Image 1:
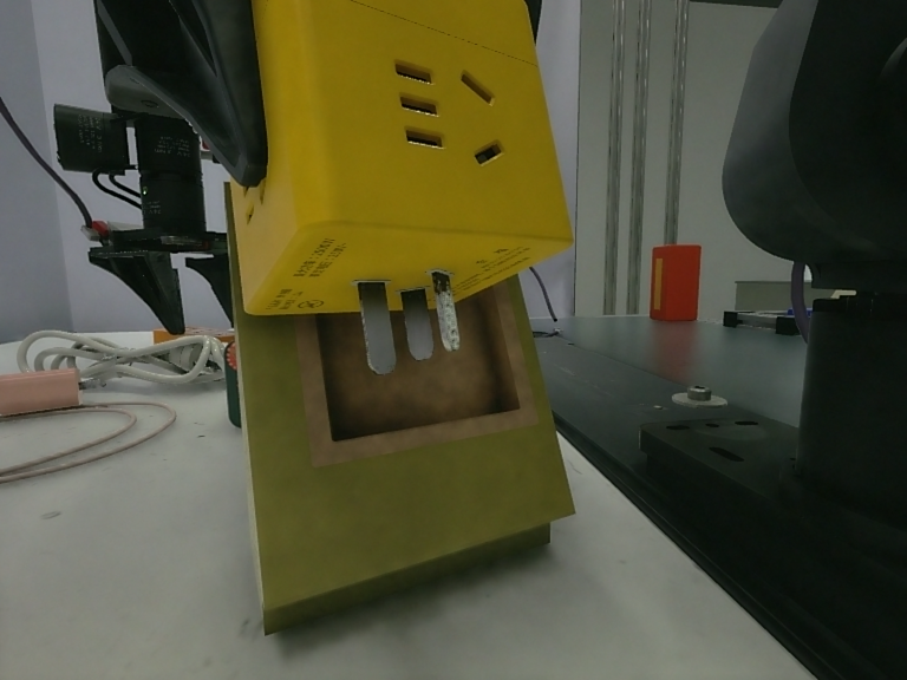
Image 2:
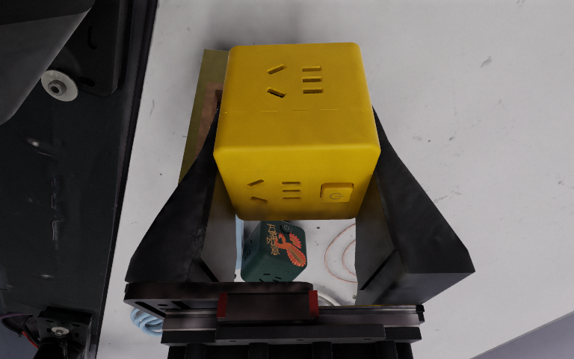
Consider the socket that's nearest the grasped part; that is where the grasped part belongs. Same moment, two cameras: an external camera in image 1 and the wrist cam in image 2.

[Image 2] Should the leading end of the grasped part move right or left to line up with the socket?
left
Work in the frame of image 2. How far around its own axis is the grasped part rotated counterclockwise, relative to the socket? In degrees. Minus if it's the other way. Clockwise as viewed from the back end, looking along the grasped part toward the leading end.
1
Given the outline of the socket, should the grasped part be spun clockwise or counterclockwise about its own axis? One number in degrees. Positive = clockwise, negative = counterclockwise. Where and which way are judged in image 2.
1
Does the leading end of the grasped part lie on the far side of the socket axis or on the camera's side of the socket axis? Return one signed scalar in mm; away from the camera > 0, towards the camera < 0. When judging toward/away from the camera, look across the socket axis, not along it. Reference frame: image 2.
-31.5
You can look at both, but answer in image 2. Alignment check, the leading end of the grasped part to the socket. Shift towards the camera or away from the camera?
away
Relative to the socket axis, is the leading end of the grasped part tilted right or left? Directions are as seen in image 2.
right
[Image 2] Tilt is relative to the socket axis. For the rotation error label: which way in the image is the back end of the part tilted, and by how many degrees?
Left, 8°
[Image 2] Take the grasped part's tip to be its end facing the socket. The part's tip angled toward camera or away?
toward
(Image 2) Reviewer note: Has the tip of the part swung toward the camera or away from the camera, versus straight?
The tip has swung 6° toward the camera.
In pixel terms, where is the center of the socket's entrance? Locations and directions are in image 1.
[417, 329]
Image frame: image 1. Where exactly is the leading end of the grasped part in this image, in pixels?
[341, 215]
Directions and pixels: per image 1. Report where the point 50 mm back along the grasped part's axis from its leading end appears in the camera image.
[422, 116]
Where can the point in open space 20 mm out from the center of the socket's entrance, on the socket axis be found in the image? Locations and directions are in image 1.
[441, 307]
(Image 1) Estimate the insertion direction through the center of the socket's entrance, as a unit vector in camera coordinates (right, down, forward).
[-0.40, 0.28, 0.87]
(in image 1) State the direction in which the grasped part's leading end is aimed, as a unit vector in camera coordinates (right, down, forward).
[-0.53, 0.19, 0.82]
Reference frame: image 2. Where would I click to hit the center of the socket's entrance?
[260, 131]
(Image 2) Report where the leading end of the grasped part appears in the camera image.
[296, 172]
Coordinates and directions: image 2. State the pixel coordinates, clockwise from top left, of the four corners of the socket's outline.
[215, 89], [309, 97], [309, 178], [202, 171]
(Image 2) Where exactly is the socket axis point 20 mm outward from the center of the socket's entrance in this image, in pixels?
[260, 111]
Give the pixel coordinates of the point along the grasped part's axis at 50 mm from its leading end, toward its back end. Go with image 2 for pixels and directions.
[295, 106]
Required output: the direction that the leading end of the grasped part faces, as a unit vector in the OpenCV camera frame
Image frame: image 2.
[0.03, 0.53, 0.85]
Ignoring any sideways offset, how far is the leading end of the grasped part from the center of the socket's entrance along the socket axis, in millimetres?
10.9 mm
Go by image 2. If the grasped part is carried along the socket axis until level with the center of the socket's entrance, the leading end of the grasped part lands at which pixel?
[294, 181]
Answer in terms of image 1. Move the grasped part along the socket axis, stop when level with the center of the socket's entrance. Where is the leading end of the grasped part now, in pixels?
[334, 233]
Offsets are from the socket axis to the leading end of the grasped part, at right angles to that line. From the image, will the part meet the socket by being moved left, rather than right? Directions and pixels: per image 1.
No
